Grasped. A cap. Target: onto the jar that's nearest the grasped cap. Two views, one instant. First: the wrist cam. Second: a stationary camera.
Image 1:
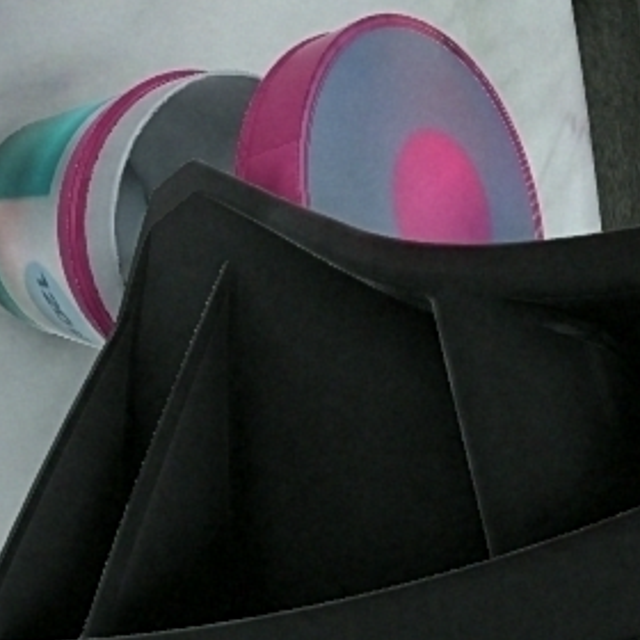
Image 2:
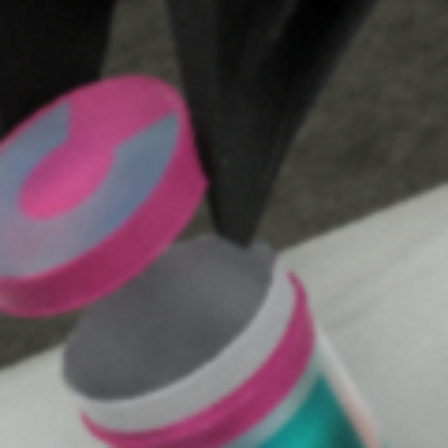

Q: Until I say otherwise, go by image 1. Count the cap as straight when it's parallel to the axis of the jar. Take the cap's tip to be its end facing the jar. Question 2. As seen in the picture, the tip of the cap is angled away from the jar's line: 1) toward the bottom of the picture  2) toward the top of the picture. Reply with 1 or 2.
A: 1
